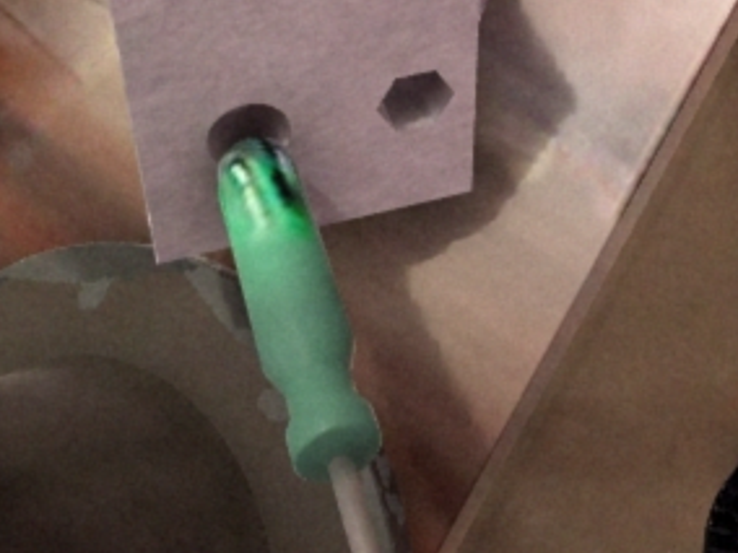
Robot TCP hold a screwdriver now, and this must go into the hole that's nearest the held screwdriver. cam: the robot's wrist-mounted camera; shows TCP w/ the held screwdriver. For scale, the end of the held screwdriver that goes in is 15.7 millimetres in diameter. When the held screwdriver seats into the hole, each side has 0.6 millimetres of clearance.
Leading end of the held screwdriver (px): [251, 156]
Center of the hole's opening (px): [249, 136]
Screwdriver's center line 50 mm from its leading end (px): [314, 368]
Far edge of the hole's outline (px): [257, 166]
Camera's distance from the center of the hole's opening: 22.8 cm
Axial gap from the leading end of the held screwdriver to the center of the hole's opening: 0.2 cm
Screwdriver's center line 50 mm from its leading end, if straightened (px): [312, 372]
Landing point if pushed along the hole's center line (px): [249, 148]

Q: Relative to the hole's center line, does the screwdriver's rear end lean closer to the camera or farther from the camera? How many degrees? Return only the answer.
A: Closer, 1°

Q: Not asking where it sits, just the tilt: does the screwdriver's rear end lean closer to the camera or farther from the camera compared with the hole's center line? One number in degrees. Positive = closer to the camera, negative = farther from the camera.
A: 1

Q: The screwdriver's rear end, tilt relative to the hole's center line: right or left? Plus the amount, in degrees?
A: Right, 1°

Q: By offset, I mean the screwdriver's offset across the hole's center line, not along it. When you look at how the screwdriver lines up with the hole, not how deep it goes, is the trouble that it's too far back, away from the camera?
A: Yes

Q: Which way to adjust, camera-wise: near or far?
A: Near.
